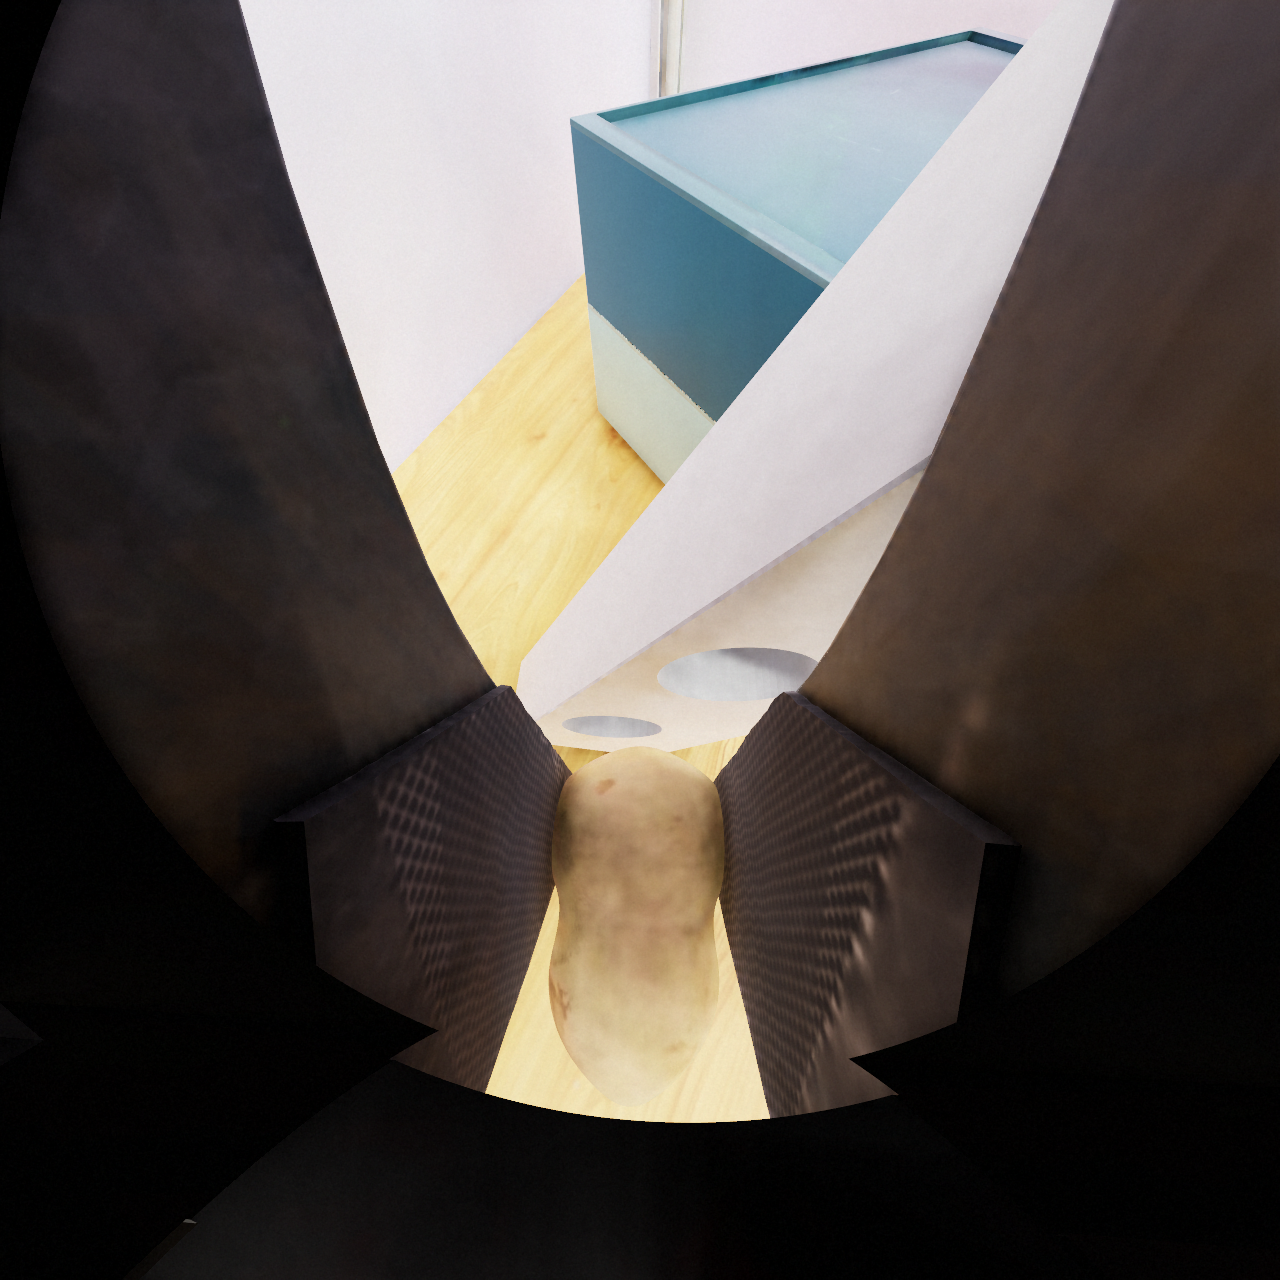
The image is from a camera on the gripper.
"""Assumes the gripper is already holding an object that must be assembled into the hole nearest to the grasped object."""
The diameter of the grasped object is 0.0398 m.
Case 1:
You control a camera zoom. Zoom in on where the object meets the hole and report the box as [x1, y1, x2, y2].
[280, 480, 930, 1130]
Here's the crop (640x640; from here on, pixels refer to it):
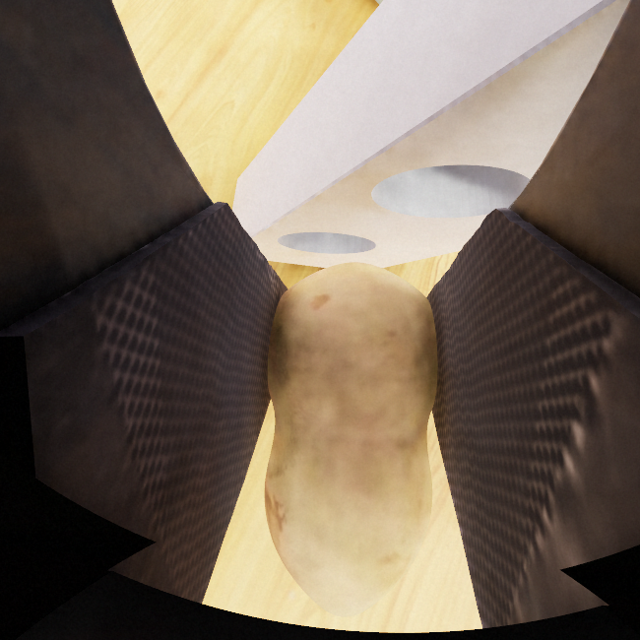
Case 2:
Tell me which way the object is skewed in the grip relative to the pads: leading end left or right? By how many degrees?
0°
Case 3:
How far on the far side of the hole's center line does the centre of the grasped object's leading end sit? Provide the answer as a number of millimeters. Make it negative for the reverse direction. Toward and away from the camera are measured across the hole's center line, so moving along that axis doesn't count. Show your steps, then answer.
Leading end at (357, 263), hole at (449, 196)
Gap along the axis ≈ 18.4 mm
Pushed straight in, it lands at (359, 190)
Its miss has a component of 6.5 px to the near side
Scale that way ≈ 1.29 px/mm
Offset = 6.5 / 1.29 = 5.0 mm
So: -5.0
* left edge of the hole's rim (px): (371, 196)
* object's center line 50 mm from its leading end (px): (346, 540)
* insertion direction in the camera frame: [0.04, -0.91, 0.42]
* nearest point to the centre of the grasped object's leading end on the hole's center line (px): (454, 268)
